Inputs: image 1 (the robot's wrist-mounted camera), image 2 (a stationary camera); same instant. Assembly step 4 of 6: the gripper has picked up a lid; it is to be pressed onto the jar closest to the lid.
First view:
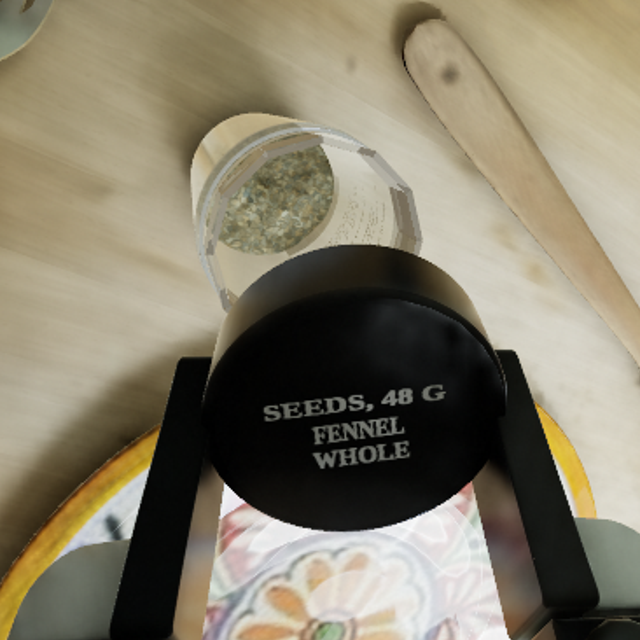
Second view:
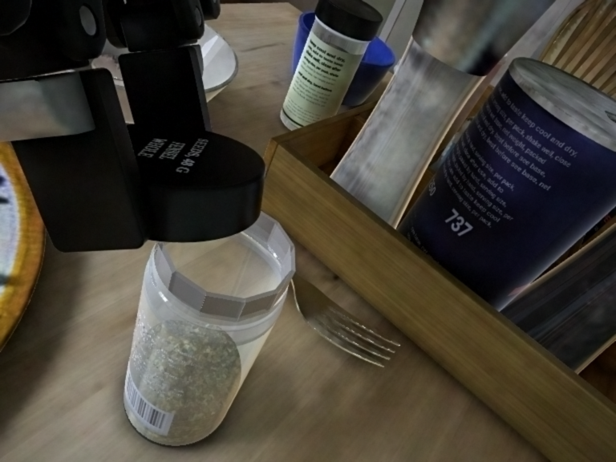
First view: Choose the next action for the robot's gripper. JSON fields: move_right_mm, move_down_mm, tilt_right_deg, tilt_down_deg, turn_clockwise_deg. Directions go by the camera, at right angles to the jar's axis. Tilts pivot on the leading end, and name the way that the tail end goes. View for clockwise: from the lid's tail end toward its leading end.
{"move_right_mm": -2.6, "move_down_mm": -18.5, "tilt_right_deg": 13, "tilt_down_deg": -11, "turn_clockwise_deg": 0}
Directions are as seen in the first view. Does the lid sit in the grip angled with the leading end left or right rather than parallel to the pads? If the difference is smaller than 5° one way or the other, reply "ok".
ok
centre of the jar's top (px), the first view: (321, 247)
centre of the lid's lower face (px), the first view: (352, 365)
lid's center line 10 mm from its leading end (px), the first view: (356, 407)
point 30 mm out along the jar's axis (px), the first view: (374, 304)
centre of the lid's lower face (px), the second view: (174, 198)
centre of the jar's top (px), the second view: (231, 244)
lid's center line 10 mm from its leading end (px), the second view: (176, 164)
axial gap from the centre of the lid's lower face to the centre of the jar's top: 11.2 mm
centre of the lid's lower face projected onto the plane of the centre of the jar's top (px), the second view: (168, 226)
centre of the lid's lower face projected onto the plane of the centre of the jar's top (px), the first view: (335, 338)
